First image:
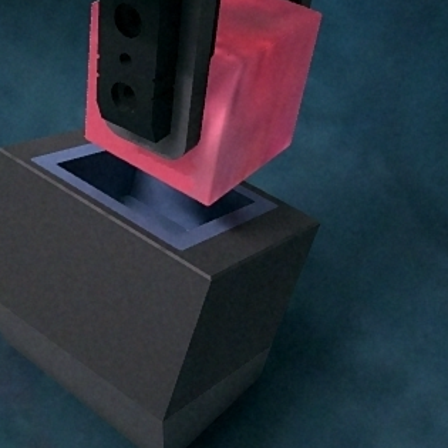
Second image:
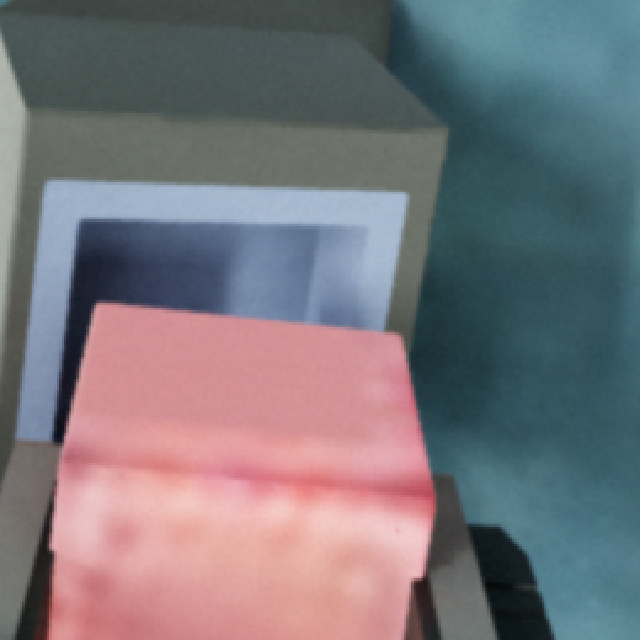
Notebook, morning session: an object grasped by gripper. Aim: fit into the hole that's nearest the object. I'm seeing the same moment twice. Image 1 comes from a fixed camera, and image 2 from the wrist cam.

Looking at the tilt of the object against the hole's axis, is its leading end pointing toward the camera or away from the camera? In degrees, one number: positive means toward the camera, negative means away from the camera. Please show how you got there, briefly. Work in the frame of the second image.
Leading end at (230, 461)
30 mm back along its center line: (226, 628)
If it were straight, that would be at (304, 630)
The difference has a component of 30.2 px toward the camera
At about 8.37 px/mm, that's 30.2 / 8.37 = 3.6 mm
Its tail end leans asin(3.6 / 30) = 7° that way, so its leading end points away from the camera
So: -7

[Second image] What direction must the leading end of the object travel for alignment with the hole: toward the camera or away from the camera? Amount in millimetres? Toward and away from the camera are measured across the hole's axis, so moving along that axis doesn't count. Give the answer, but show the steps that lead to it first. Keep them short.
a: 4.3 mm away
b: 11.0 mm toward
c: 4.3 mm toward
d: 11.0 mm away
The second image: leading end at (230, 461), hole at (207, 365)
The first image: leading end at (188, 142), hole at (157, 183)
Let g be the gap along the axis, d the offset away from the second image's camera, and s the offset to the right in the second image
s ≈ -2.1 mm
In the second image it looks 10.8 mm out along the axis: 0.53 g + 0.85 d + 0.01 s = 10.8
In the first image it looks 11.4 mm out along the axis: 0.91 g - 0.01 d + 0.41 s = 11.4
Solving: g = 13.5 mm, d = 4.3 mm
So: c

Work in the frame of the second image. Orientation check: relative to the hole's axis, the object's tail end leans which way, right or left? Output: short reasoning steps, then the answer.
Leading end at (230, 461)
30 mm back along its center line: (226, 628)
If it were straight, that would be at (304, 630)
The difference has a component of 70.1 px left
At about 10.6 px/mm, that's 70.1 / 10.6 = 6.6 mm
Its tail end leans asin(6.6 / 30) = 13° that way, so its leading end points right
So: Left

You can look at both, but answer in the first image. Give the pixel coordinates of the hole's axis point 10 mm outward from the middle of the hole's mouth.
(168, 146)

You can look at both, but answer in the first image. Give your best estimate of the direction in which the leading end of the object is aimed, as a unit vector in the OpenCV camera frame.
[-0.08, 0.74, 0.66]

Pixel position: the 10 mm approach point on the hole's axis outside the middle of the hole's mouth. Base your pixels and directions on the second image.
(226, 407)

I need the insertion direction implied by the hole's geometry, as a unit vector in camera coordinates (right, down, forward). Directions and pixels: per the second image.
[-0.28, -0.27, 0.92]

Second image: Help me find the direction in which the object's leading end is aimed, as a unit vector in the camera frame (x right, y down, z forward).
[-0.03, -0.25, 0.97]

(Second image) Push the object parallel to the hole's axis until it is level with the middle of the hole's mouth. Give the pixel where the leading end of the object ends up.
(204, 401)

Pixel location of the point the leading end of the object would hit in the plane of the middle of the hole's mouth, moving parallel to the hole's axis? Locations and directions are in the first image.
(173, 191)

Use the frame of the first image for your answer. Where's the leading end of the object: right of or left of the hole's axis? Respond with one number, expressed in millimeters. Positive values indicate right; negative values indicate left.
4.4

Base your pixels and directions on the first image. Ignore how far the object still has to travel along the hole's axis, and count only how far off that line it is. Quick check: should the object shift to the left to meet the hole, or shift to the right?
It should shift to the left.

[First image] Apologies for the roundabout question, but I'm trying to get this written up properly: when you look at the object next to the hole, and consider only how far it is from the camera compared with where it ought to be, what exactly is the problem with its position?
It's too close to the camera
